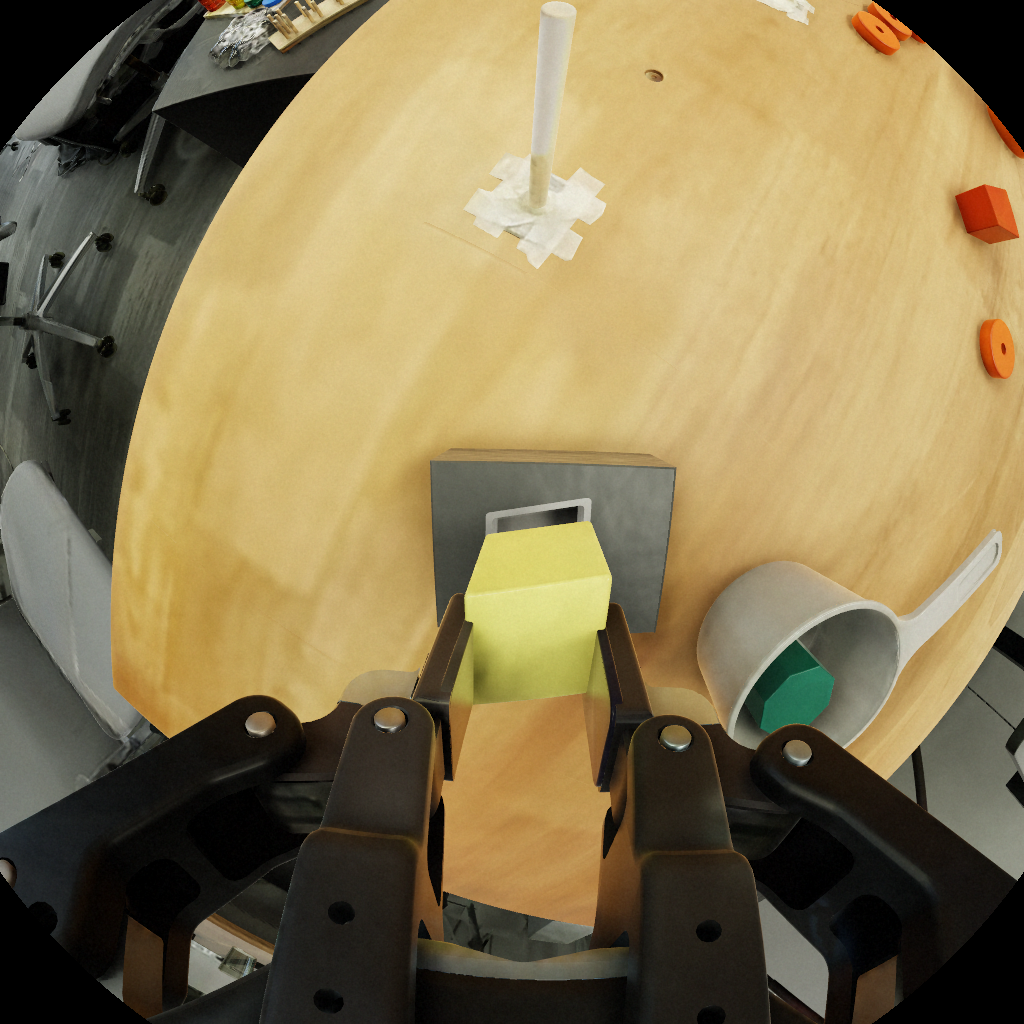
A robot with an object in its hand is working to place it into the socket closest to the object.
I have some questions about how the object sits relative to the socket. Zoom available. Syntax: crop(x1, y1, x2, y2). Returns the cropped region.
crop(410, 410, 720, 720)
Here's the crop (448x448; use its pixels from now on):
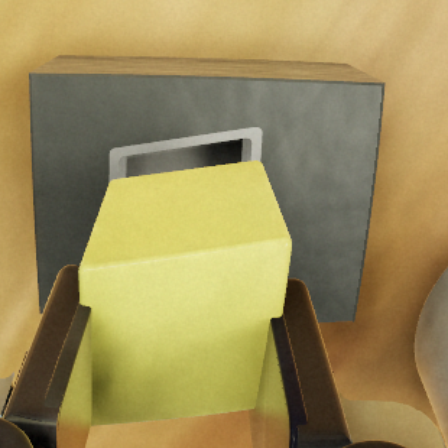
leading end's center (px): (183,238)
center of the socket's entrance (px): (182,210)
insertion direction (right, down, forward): [0.06, -0.26, 0.97]
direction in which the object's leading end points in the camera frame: [0.06, -0.30, 0.95]
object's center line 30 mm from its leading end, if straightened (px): (182,320)
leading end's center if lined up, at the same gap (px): (182,258)
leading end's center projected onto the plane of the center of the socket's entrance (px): (183,194)

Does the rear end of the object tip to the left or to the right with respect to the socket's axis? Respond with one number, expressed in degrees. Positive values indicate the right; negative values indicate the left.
0

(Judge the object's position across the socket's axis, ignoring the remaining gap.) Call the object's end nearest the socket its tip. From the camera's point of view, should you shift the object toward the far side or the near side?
The far side

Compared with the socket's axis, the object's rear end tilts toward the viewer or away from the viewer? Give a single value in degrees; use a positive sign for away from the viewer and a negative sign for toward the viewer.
+3

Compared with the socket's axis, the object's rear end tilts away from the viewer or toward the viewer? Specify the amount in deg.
away, 3 degrees
